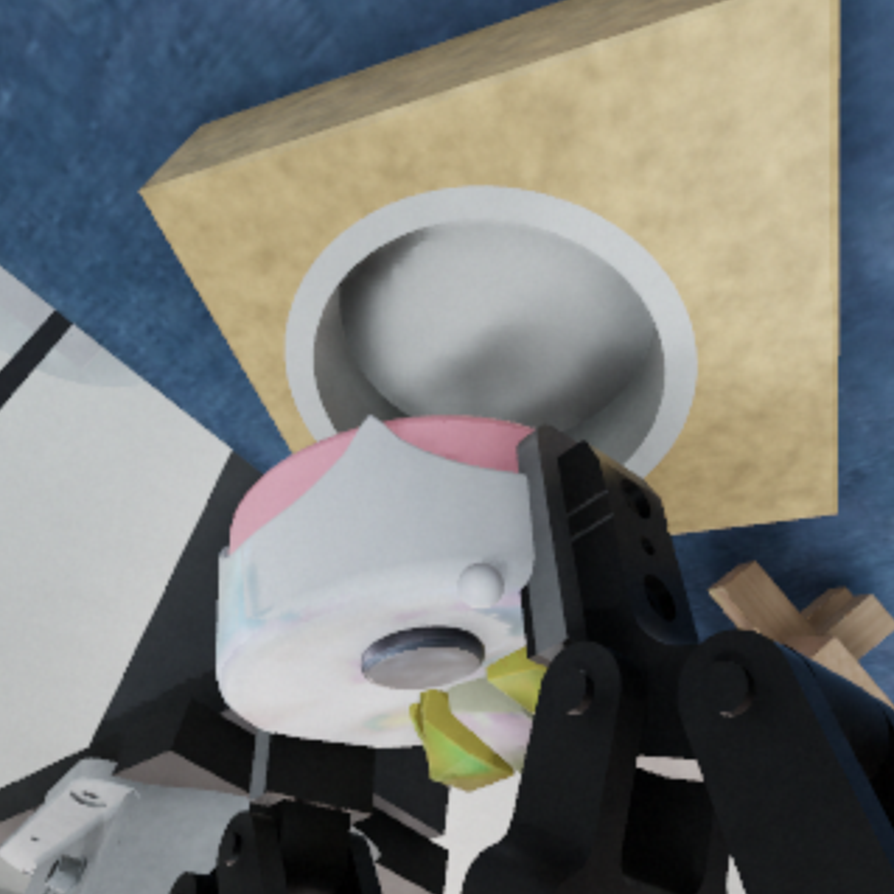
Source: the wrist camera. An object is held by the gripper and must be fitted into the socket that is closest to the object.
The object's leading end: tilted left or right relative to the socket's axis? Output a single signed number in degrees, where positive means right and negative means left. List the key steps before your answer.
Leading end at [419, 528]
30 mm back along its center line: [440, 683]
If it were straight, that would be at [392, 665]
The difference has a component of 50.4 px right
At about 6.23 px/mm, that's 50.4 / 6.23 = 8.1 mm
Its back end leans asin(8.1 / 30) = 16° that way, so its leading end points left
=> -16
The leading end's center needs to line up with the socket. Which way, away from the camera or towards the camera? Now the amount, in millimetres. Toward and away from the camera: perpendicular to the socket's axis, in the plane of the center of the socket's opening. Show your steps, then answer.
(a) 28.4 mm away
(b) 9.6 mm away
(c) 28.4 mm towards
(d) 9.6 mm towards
Leading end at [419, 528], socket at [484, 387]
Gap along the axis ≈ 33.2 mm
Pushed straight in, it lands at [442, 416]
Its miss has a component of 36.3 px away from the camera
Scale that way ≈ 3.79 px/mm
Offset = 36.3 / 3.79 = 9.6 mm
=> d
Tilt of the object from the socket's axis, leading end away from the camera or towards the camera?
Towards
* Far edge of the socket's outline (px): [460, 507]
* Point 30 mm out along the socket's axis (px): [469, 487]
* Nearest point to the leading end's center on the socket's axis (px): [467, 499]
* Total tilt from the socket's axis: 19 degrees
